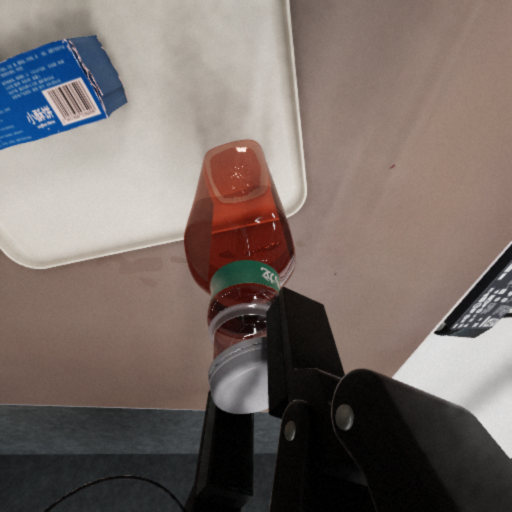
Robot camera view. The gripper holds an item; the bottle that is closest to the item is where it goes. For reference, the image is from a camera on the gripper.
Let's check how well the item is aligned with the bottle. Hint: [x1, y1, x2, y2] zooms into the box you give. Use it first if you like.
[170, 280, 330, 440]
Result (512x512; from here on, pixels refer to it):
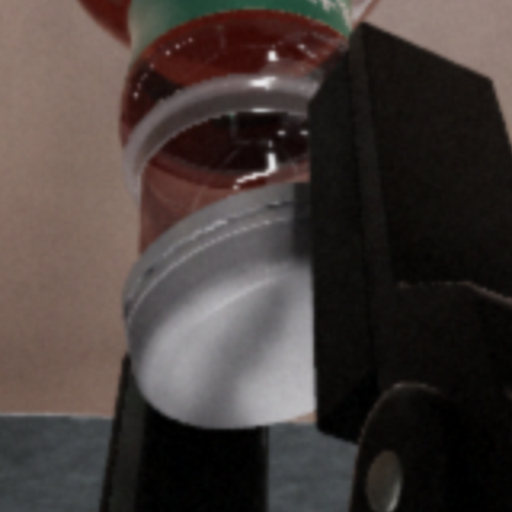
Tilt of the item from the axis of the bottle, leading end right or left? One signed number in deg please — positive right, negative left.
-10
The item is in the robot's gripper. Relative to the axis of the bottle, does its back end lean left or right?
right
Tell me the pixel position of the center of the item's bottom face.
x=264, y=275
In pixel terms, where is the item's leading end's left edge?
x=121, y=311
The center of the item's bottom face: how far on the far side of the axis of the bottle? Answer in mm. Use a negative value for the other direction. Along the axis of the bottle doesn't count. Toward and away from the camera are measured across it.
-3.3
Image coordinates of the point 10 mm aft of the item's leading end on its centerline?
x=282, y=341
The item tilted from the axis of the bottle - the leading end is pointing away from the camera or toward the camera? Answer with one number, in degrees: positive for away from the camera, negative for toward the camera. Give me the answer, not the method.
-1
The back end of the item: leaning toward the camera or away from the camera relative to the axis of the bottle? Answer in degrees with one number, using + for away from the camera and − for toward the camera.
1
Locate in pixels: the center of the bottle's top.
x=258, y=245
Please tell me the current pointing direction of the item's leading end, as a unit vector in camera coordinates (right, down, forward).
[-0.25, -0.58, 0.77]
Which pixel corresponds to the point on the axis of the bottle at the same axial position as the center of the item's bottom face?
x=261, y=288
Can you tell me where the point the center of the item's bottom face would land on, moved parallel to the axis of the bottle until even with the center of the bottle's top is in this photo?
x=261, y=231
